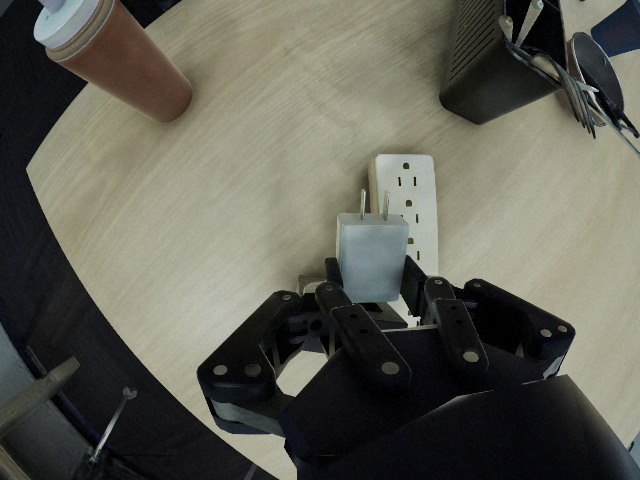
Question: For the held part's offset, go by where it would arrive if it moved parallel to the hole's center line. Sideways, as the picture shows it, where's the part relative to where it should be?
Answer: Too far right

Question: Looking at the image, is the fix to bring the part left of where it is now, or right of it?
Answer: The fix is to bring it left.

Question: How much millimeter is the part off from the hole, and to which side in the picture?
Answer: 8.4 mm to the right

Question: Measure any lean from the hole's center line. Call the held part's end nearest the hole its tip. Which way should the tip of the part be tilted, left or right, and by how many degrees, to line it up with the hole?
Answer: Left, 5 degrees

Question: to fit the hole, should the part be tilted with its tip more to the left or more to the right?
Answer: left

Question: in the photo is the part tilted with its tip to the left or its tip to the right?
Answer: right

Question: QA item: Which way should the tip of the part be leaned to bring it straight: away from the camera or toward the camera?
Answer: The tip should be leaned 20° toward the camera.

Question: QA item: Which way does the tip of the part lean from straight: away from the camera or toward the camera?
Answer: The tip leans 20° away from the camera.

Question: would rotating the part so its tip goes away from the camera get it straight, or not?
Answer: no
